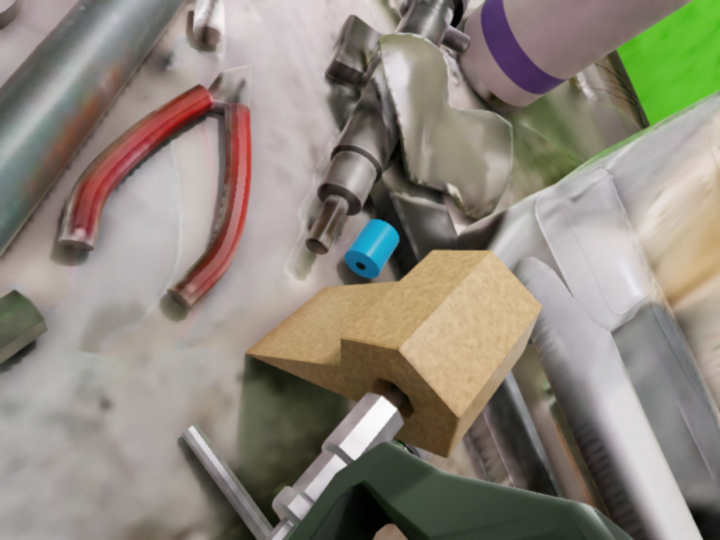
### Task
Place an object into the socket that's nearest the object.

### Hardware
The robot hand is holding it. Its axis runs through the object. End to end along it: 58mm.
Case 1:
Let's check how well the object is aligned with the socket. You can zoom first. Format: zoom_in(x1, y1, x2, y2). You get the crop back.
zoom_in(230, 270, 500, 540)
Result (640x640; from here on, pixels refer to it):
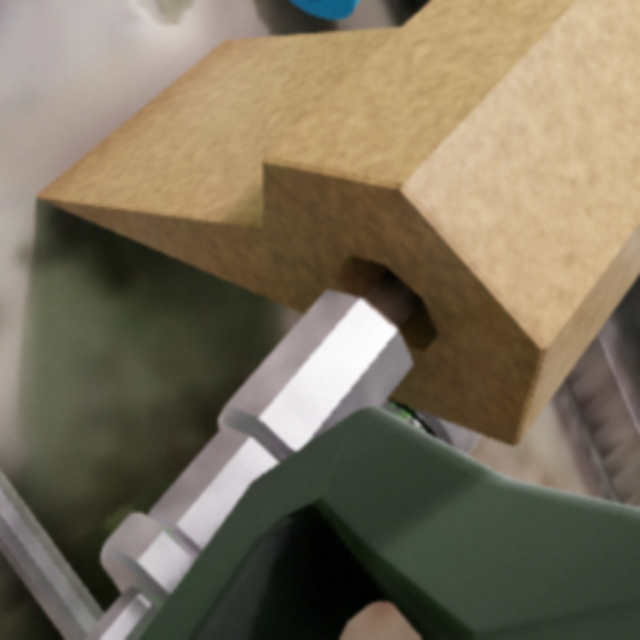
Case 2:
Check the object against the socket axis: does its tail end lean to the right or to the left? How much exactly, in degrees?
right, 1°
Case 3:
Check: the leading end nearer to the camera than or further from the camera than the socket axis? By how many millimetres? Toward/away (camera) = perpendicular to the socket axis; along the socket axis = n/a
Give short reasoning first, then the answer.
Leading end at (367, 329), socket at (386, 303)
Gap along the axis ≈ 5.4 mm
Pushed straight in, it lands at (398, 294)
Its miss has a component of 14.3 px nearer to the camera
Scale that way ≈ 4.28 px/mm
Offset = 14.3 / 4.28 = 3.3 mm
Final answer: nearer, 3.3 mm
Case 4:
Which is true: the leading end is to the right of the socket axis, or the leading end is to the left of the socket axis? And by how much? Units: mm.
right, 0.3 mm
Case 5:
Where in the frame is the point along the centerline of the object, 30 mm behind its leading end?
(172, 566)
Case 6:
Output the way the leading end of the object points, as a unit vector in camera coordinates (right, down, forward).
[0.61, -0.55, 0.57]
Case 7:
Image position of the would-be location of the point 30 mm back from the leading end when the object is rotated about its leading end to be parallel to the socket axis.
(166, 560)
